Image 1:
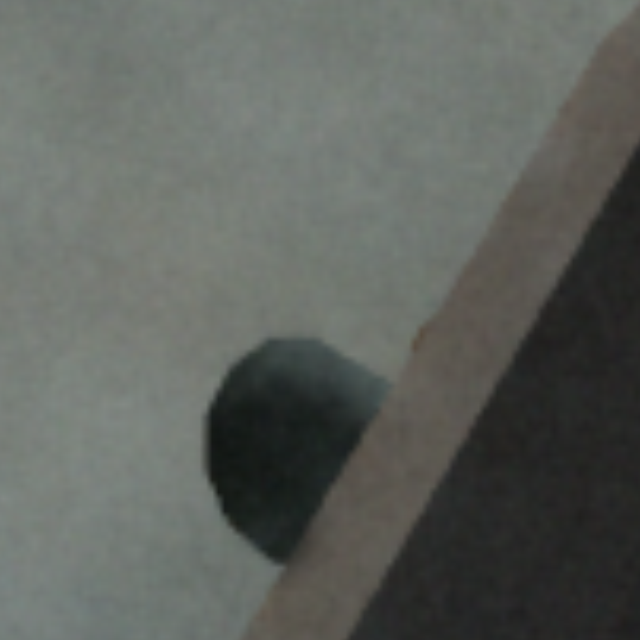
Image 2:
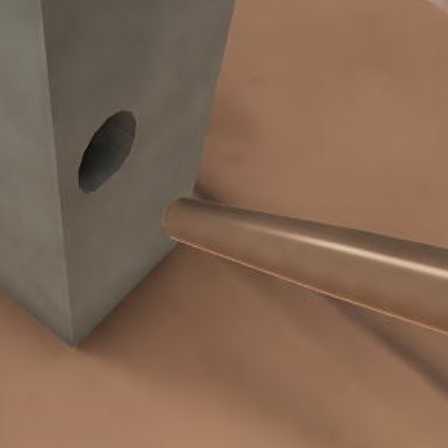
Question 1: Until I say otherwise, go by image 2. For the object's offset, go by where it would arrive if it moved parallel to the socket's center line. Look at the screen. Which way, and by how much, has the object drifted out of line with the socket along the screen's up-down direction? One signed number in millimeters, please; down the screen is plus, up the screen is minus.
+3.5 mm

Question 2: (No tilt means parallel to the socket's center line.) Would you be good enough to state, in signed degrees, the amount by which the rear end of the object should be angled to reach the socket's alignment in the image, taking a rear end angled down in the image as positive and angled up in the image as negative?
+13°

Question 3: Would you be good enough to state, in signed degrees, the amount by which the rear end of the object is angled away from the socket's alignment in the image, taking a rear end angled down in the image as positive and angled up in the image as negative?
-13°

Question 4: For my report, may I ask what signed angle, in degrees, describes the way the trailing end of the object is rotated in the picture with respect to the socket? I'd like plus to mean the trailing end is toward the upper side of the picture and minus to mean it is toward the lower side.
+13°

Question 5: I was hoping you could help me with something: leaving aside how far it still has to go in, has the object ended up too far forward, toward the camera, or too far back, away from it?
back

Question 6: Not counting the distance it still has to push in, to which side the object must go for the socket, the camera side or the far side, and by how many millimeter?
To the camera side, 0.9 mm.

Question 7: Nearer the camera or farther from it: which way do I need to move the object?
Nearer the camera.

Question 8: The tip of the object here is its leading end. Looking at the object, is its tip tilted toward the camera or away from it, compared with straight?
away

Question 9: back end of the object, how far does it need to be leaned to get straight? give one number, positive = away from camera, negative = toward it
+13°
